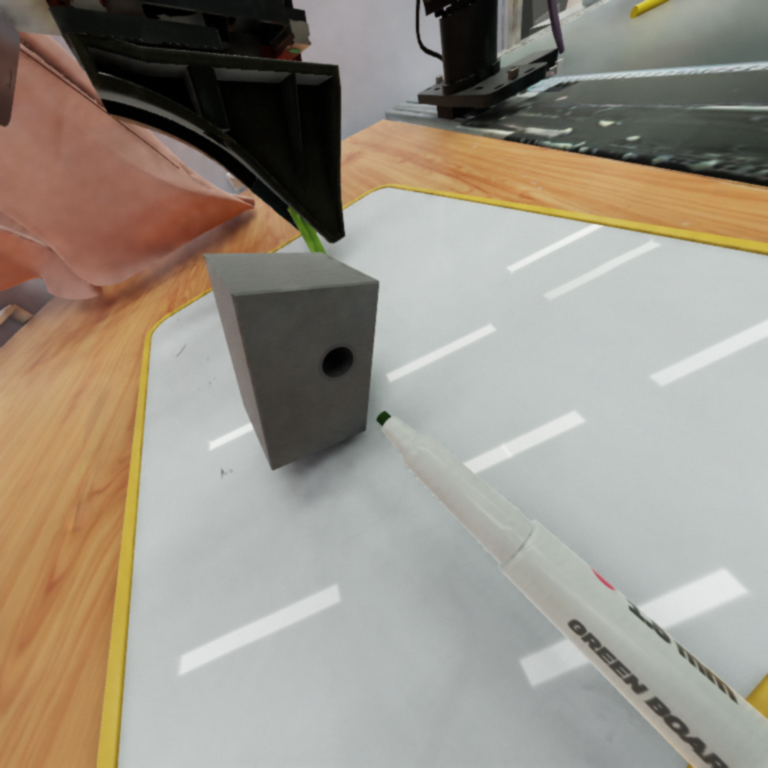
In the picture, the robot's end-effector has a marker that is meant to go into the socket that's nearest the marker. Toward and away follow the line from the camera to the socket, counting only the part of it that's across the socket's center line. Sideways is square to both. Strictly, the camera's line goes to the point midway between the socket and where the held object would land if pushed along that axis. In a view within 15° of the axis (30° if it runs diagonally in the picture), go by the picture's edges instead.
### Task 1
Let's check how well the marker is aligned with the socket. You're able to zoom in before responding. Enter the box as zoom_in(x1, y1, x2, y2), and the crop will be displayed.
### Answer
zoom_in(270, 290, 520, 540)
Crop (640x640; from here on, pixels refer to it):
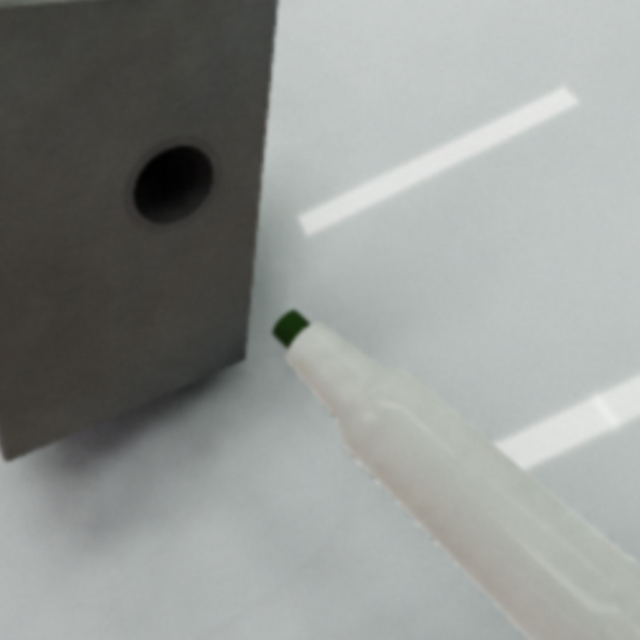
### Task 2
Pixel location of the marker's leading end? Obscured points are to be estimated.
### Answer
(284, 323)
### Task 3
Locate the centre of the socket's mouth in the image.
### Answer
(174, 186)
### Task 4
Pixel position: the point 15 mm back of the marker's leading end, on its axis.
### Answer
(418, 448)
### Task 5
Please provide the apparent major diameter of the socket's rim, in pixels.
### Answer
89
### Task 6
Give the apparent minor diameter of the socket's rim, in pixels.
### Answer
67
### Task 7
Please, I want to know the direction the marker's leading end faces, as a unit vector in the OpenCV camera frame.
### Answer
[-0.68, -0.57, 0.46]
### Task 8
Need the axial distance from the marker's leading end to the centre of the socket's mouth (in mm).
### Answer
30.2
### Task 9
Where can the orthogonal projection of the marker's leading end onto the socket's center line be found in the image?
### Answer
(327, 338)
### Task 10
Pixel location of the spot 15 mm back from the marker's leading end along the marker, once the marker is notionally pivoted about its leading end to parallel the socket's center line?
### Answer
(404, 448)
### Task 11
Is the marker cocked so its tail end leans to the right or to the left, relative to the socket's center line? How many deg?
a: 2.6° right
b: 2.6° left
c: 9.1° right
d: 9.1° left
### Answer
a
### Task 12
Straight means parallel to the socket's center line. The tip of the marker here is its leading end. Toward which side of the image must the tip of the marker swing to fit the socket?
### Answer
Right
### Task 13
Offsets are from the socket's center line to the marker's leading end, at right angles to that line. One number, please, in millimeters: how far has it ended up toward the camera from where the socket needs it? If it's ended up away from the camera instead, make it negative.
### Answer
+6.8 mm
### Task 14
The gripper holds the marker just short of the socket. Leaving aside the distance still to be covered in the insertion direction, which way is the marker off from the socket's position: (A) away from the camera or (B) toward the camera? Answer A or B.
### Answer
B
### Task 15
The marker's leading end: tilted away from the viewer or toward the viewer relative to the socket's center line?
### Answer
toward
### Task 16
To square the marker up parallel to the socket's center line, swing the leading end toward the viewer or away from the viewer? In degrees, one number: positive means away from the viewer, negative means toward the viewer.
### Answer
10.7
